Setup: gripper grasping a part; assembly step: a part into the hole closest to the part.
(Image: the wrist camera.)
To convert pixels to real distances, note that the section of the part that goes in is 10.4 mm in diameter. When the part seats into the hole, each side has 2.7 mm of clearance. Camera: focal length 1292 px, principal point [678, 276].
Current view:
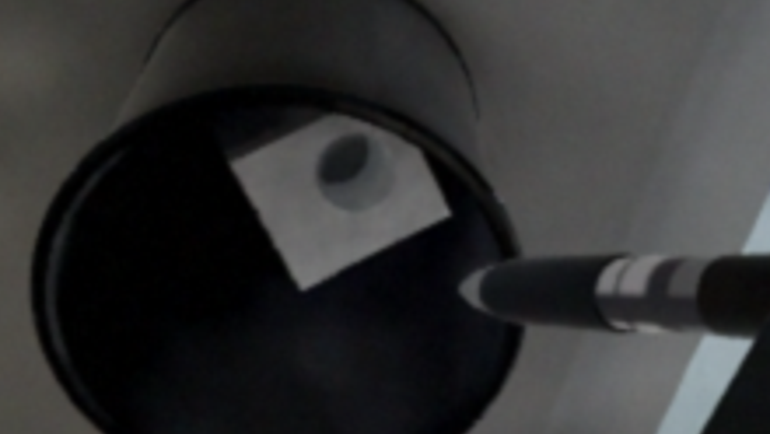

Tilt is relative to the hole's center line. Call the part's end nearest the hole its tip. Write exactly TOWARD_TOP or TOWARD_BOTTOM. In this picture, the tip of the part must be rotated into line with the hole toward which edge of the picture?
TOWARD_TOP

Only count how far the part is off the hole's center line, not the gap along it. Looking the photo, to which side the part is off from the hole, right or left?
Right

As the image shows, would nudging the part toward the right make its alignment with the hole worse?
Yes

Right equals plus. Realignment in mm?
-8.1 mm

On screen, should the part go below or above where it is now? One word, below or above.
above

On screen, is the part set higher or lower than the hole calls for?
lower

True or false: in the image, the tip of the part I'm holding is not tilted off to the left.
False

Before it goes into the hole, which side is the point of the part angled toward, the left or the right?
It's angled toward the left.

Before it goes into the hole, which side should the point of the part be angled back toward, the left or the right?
It should be angled back toward the right.
